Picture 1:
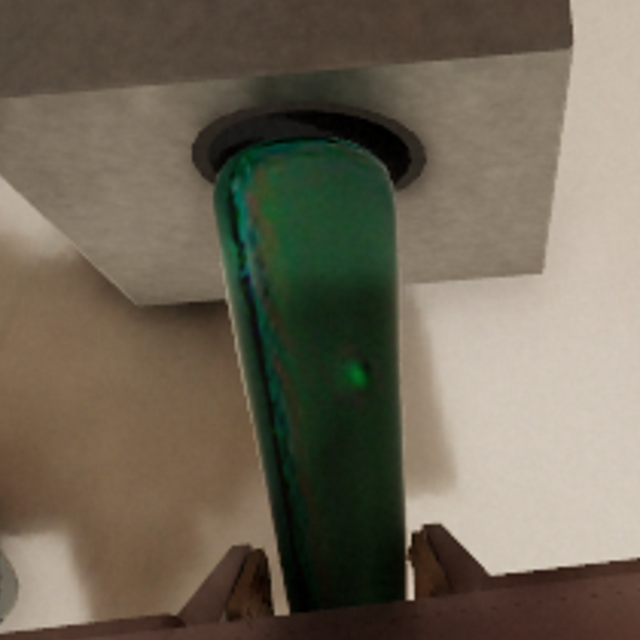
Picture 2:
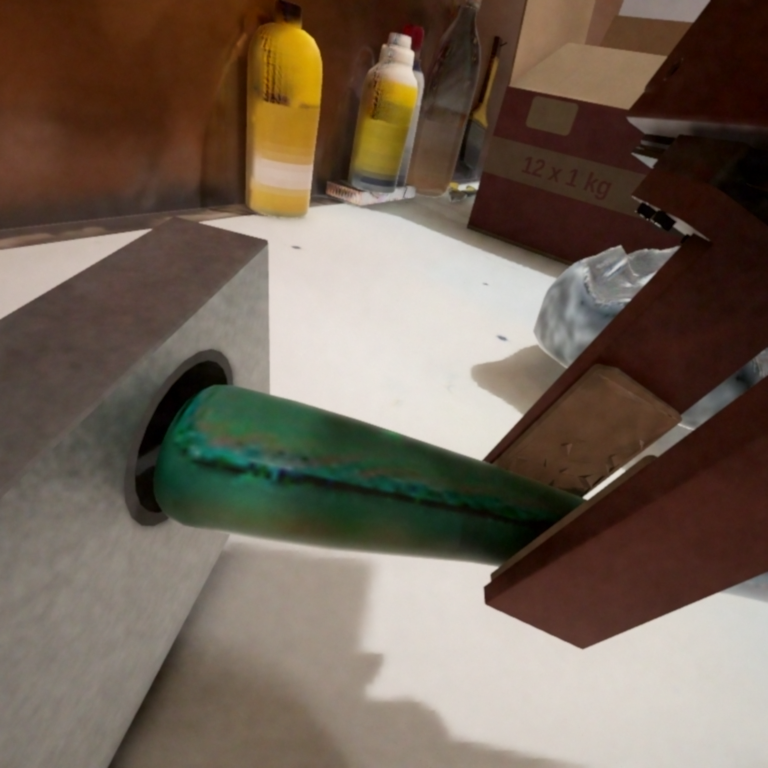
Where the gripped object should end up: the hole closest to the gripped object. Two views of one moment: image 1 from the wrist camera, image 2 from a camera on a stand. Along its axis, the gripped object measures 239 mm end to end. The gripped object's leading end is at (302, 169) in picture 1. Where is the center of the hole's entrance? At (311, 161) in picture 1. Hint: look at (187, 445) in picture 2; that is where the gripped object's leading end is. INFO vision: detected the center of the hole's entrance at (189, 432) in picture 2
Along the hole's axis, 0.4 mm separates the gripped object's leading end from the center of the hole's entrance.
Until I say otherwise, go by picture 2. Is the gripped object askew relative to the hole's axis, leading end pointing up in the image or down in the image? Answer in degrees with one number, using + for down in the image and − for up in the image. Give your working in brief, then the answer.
Leading end at (187, 445)
50 mm back along its center line: (412, 496)
If it were straight, that would be at (411, 507)
The difference has a component of 11.3 px up in the image
At about 4.83 px/mm, that's 11.3 / 4.83 = 2.3 mm
Its back end leans asin(2.3 / 50) = 3° that way, so its leading end points down in the image
=> 3
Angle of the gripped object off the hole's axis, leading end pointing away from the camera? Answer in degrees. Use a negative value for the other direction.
-2
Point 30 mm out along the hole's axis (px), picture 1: (318, 323)
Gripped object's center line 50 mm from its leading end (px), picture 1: (332, 441)
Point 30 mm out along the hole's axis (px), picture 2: (322, 469)
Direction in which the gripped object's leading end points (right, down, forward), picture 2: [-0.98, -0.22, 0.00]
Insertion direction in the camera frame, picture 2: [-0.97, -0.26, 0.04]
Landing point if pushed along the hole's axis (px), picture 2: (185, 445)
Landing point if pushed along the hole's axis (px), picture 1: (301, 167)
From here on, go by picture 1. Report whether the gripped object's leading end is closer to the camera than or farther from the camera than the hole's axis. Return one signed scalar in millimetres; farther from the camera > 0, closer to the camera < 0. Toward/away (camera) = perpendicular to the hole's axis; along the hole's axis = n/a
2.2
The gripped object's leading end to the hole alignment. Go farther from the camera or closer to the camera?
Closer
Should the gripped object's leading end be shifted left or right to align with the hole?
Right
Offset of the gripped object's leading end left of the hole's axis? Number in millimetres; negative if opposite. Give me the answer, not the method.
1.7
